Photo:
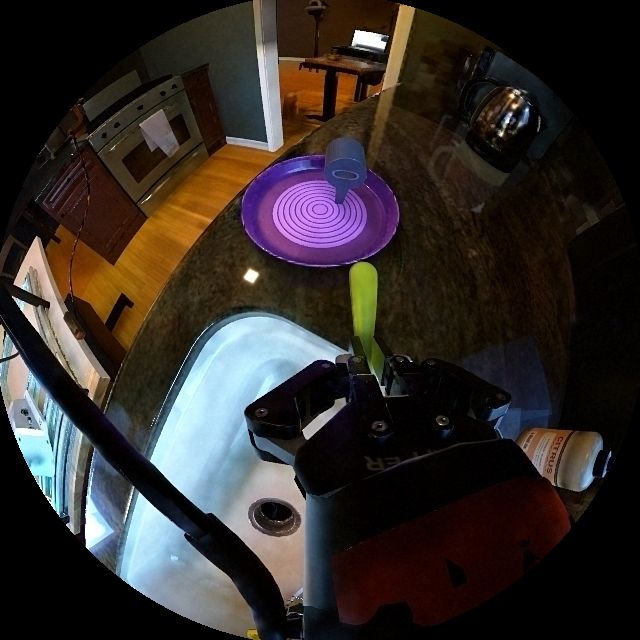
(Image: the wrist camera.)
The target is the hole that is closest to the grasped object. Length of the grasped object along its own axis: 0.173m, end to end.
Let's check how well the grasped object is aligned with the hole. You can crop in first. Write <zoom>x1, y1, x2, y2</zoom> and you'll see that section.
<zoom>250, 150, 490, 390</zoom>
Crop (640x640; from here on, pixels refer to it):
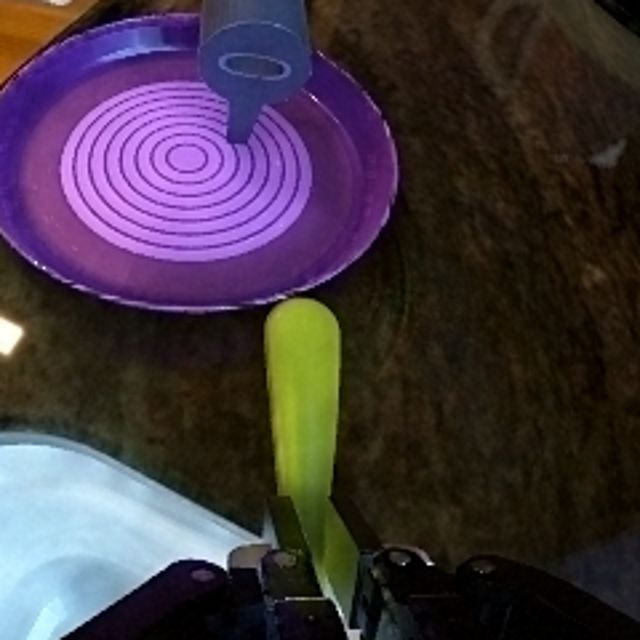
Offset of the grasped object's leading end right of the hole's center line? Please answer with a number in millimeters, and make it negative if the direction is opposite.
14
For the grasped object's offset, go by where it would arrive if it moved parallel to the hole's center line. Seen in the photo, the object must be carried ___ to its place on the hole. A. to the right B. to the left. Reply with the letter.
B
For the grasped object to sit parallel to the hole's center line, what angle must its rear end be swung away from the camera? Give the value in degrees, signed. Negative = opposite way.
-14
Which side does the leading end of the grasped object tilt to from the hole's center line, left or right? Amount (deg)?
Left, 1°
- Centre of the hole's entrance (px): (254, 66)
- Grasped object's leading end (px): (301, 298)
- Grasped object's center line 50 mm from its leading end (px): (303, 464)
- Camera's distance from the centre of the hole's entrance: 26.0 cm
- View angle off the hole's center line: 38°
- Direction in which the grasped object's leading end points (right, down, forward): [0.01, -1.00, 0.03]
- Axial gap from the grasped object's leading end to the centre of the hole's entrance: 113 mm
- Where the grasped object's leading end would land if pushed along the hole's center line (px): (288, 65)
